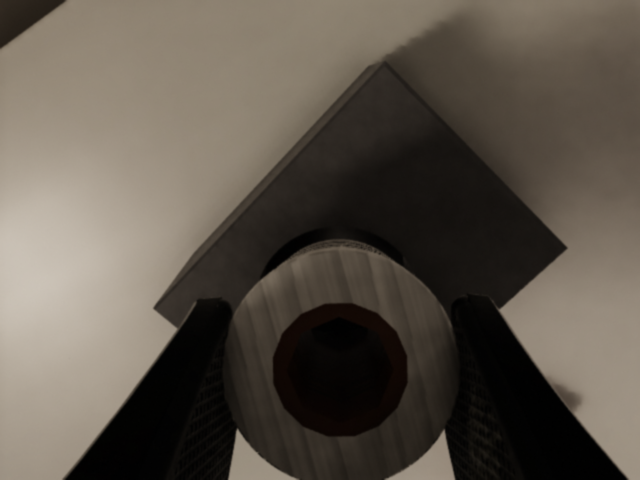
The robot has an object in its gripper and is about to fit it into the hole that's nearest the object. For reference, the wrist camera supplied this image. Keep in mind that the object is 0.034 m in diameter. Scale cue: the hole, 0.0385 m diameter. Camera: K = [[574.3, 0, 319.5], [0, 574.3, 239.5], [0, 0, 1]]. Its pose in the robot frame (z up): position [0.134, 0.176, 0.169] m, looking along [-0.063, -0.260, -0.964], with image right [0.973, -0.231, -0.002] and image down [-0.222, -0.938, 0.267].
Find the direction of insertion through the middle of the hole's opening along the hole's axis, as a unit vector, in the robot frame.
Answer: [0.00, 0.00, -1.00]

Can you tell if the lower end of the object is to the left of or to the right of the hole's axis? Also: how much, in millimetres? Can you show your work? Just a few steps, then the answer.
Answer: Leading end at (339, 315), hole at (337, 306)
Gap along the axis ≈ 6.7 mm
Pushed straight in, it lands at (338, 304)
Its miss has a component of 1.1 px to the right
Scale that way ≈ 4.3 px/mm
Offset = 1.1 / 4.3 = 0.3 mm
Answer: Right, 0.3 mm

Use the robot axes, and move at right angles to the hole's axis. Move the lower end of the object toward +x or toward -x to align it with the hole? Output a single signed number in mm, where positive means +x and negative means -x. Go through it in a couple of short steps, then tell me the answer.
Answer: Move to the right ≈ -0.3 mm, along [0.99, -0.15, 0.00]
Move further from the camera ≈ 0.5 mm, along [-0.15, -0.99, 0.00]
x: -0.3 × 0.99 + 0.5 × -0.15 = -0.4 mm
Answer: -0.4

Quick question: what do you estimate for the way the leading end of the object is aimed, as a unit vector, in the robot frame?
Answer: [-0.02, -0.23, -0.97]

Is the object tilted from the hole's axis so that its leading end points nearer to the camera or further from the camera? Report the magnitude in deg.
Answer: Further, 14°

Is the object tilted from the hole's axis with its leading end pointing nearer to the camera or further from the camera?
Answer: Further

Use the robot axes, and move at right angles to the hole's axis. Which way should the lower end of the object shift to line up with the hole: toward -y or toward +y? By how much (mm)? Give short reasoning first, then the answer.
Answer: Move to the right ≈ -0.3 mm, along [0.99, -0.15, 0.00]
Move further from the camera ≈ 0.5 mm, along [-0.15, -0.99, 0.00]
y: -0.3 × -0.15 + 0.5 × -0.99 = -0.4 mm
Answer: -y, 0.4 mm

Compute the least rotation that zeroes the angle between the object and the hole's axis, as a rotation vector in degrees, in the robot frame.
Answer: [14, -1, 0]
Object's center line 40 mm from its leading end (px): (339, 359)
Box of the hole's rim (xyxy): [255, 226, 420, 380]
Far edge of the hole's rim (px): (343, 380)
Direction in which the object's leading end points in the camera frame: [0.03, -0.03, 1.00]
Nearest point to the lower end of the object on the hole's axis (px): (338, 317)
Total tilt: 14°
